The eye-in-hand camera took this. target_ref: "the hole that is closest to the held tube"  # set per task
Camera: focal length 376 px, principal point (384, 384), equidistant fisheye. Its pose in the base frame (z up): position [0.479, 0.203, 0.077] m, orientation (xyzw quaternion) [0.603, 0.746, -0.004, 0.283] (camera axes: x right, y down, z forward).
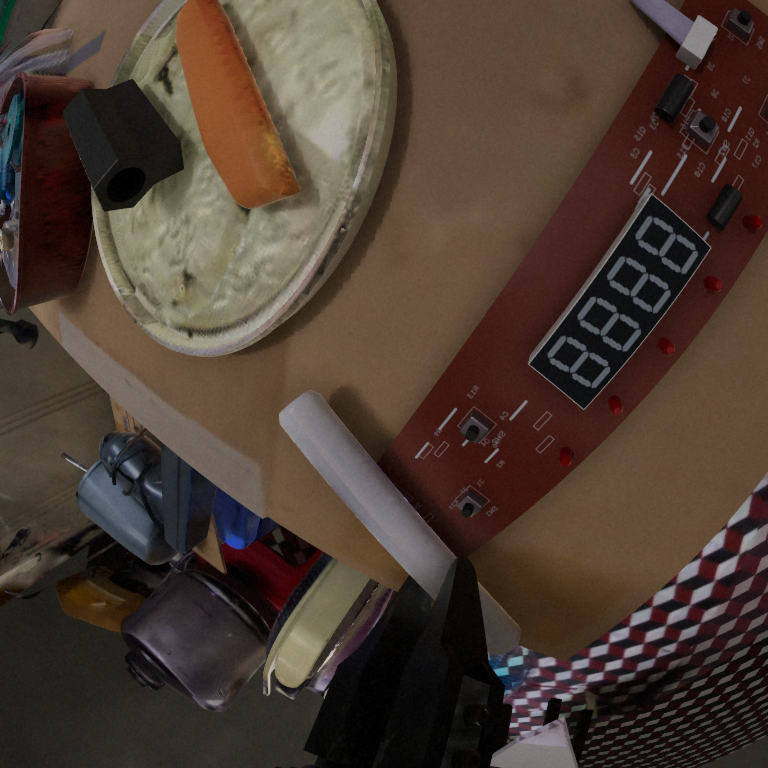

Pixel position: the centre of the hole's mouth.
(126, 185)
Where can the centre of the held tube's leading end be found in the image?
(294, 402)
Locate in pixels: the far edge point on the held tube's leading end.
(295, 404)
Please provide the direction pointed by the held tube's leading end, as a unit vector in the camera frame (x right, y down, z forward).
[-0.62, -0.78, -0.01]
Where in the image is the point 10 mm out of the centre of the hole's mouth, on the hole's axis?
(135, 202)
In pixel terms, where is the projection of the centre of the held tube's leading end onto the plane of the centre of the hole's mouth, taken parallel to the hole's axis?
(145, 182)
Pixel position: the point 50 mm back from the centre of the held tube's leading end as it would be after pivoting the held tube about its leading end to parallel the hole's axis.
(412, 546)
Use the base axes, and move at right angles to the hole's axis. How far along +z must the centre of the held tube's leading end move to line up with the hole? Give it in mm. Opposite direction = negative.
7.3
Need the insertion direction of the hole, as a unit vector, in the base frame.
[-0.64, -0.77, 0.00]
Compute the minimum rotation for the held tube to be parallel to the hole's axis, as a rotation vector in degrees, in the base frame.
[1, -1, 0]
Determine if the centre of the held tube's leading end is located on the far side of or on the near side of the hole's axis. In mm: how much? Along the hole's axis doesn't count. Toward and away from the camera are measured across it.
far side, 4.3 mm
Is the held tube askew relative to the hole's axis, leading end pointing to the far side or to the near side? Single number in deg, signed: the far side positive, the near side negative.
-1
